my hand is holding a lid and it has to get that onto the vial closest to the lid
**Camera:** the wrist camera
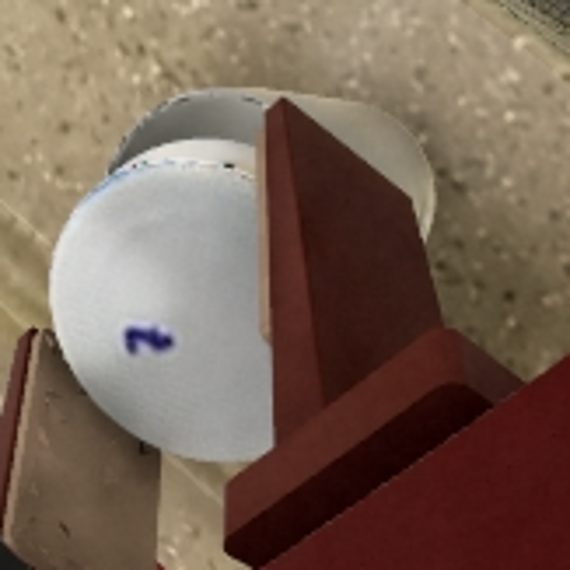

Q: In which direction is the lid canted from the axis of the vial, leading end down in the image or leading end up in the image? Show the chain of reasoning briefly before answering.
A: Leading end at (220, 291)
10 mm back along its center line: (195, 319)
If it were straight, that would be at (187, 302)
The difference has a component of 18.4 px down in the image
At about 7.79 px/mm, that's 18.4 / 7.79 = 2.4 mm
Its rear end leans asin(2.4 / 10) = 14° that way, so its leading end points up in the image
So: Up

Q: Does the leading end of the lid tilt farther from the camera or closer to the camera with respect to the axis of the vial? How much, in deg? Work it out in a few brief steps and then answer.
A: Leading end at (220, 291)
10 mm back along its center line: (195, 319)
If it were straight, that would be at (187, 302)
The difference has a component of 2.3 px closer to the camera
At about 6.85 px/mm, that's 2.3 / 6.85 = 0.3 mm
Its rear end leans asin(0.3 / 10) = 2° that way, so its leading end points farther from the camera
So: Farther, 2 degrees

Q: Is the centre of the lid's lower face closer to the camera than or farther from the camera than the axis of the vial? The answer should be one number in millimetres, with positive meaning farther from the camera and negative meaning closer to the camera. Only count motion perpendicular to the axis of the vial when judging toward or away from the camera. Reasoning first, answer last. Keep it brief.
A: Leading end at (220, 291), vial at (216, 227)
Gap along the axis ≈ 7.5 mm
Pushed straight on, it lands at (244, 283)
Its miss has a component of 11.2 px closer to the camera
Scale that way ≈ 6.41 px/mm
Offset = 11.2 / 6.41 = 1.7 mm
So: -1.7

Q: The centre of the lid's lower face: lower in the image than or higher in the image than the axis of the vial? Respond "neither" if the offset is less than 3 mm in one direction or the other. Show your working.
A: Leading end at (220, 291), vial at (216, 227)
Gap along the axis ≈ 7.5 mm
Pushed straight on, it lands at (244, 283)
Its miss has a component of 61.5 px down in the image
Scale that way ≈ 7.14 px/mm
Offset = 61.5 / 7.14 = 8.6 mm
So: Lower

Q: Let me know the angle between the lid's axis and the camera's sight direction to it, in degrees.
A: 29 degrees

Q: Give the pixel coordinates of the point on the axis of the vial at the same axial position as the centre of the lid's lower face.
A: (192, 233)
